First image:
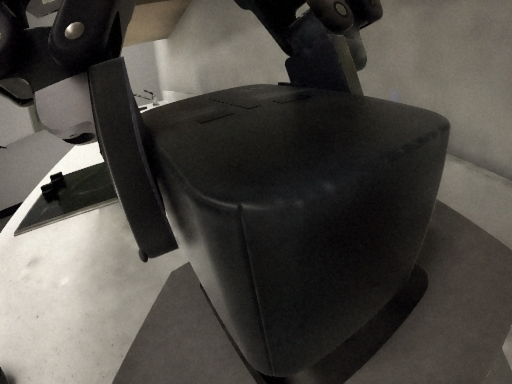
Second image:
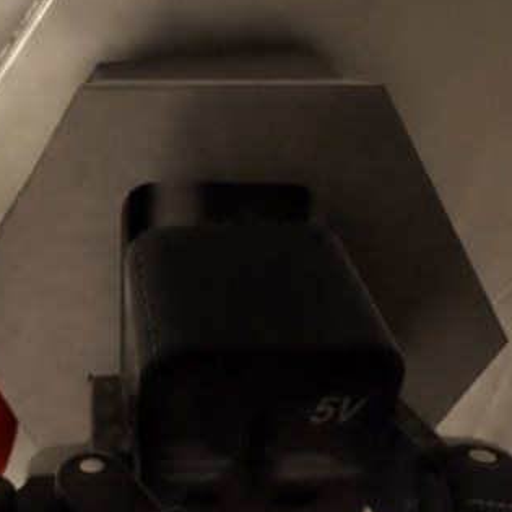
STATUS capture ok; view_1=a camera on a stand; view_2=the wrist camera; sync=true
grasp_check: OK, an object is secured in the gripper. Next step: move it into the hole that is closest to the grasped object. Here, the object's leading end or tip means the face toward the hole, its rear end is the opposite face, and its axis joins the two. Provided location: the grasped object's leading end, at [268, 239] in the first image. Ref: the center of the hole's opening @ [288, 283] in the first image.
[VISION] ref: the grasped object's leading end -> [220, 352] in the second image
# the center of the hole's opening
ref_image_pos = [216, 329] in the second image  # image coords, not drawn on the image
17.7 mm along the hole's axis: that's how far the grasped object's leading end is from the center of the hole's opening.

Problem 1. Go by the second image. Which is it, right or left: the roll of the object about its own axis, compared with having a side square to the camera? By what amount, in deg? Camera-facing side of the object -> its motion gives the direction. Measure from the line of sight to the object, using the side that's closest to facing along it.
right, 15°
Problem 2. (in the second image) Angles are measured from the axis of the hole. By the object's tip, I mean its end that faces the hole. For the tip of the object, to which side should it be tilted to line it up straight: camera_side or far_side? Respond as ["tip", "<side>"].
["tip", "far_side"]
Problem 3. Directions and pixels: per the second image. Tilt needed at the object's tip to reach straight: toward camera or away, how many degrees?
Away, 21°
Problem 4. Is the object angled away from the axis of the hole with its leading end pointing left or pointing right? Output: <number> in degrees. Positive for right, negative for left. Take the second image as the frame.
-6
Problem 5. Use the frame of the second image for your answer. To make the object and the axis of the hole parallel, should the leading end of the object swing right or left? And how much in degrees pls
right, 6°
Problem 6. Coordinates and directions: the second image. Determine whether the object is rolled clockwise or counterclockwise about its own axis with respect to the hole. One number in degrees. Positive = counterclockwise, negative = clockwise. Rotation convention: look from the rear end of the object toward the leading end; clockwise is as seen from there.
0
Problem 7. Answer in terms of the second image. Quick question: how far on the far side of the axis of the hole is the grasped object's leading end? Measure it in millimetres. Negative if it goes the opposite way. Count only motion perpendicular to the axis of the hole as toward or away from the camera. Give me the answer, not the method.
-0.3
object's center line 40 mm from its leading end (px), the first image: [250, 103]
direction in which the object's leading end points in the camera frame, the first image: [0.12, 0.85, 0.51]
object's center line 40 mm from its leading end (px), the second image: [253, 487]
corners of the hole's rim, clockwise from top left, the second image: [121, 180], [328, 183], [304, 467], [119, 454]
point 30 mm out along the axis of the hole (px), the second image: [220, 374]
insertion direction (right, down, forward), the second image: [0.14, -0.27, 0.95]
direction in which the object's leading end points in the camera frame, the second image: [-0.01, -0.58, 0.81]
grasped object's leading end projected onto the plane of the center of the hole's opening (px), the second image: [218, 327]
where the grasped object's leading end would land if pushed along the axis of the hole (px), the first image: [289, 281]
